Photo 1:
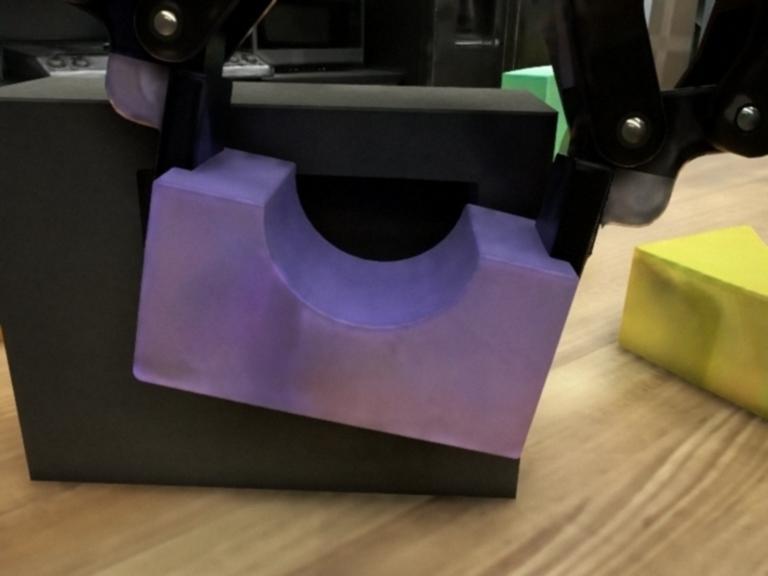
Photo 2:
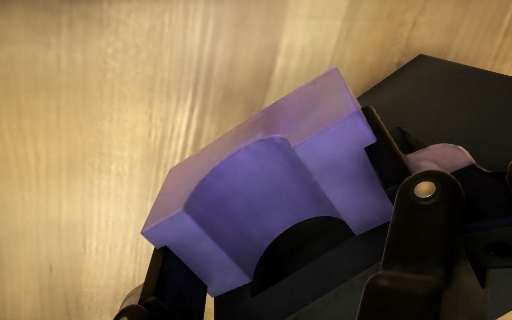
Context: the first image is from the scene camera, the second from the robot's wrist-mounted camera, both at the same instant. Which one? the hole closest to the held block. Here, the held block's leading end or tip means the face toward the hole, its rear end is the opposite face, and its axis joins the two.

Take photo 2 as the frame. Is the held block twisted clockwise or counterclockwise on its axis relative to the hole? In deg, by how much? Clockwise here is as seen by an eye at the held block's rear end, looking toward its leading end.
11° clockwise

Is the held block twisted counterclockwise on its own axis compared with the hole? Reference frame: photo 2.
No

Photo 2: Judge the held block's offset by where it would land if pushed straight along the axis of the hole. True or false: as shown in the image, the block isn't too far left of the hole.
False

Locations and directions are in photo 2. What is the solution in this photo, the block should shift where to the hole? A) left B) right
B

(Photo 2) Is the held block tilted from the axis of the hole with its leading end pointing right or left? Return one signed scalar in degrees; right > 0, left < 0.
-1

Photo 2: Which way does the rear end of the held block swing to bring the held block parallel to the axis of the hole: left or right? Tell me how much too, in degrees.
1° left

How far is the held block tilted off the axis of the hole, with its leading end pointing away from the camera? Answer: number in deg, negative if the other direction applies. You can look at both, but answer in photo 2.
1
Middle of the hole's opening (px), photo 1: x=307, y=259
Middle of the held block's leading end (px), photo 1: x=359, y=263
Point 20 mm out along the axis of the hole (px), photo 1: x=295, y=291
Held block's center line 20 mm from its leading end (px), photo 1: x=351, y=295
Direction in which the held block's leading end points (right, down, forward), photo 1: [0.04, -0.35, 0.93]
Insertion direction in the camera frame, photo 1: [0.03, -0.37, 0.93]
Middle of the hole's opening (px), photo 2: x=331, y=204
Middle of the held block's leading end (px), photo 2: x=300, y=219
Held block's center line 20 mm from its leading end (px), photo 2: x=270, y=181
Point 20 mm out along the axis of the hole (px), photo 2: x=302, y=165
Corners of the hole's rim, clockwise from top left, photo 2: x=242, y=229, x=397, y=125, x=461, y=168, x=251, y=300
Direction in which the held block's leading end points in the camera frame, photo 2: [0.57, 0.72, 0.40]
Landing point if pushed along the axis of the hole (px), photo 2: x=303, y=223
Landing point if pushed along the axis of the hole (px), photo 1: x=359, y=260
